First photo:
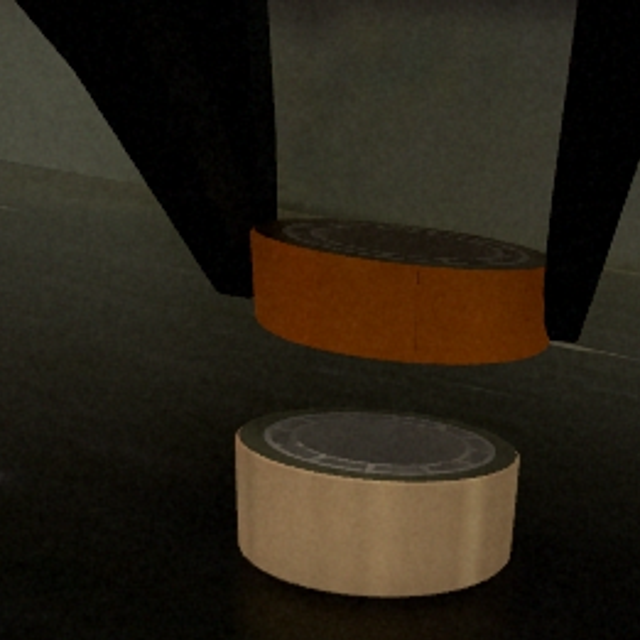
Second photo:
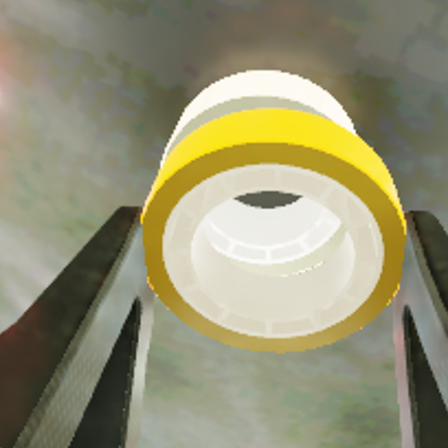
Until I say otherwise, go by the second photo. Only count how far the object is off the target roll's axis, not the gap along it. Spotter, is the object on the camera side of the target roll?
Yes
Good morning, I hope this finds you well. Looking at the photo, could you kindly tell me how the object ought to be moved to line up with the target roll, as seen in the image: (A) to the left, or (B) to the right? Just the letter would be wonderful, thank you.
A
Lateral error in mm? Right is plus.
2.4 mm
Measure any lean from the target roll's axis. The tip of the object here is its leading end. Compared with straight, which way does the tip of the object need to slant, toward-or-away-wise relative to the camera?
Away from the camera
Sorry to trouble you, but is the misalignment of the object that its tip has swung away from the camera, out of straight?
No
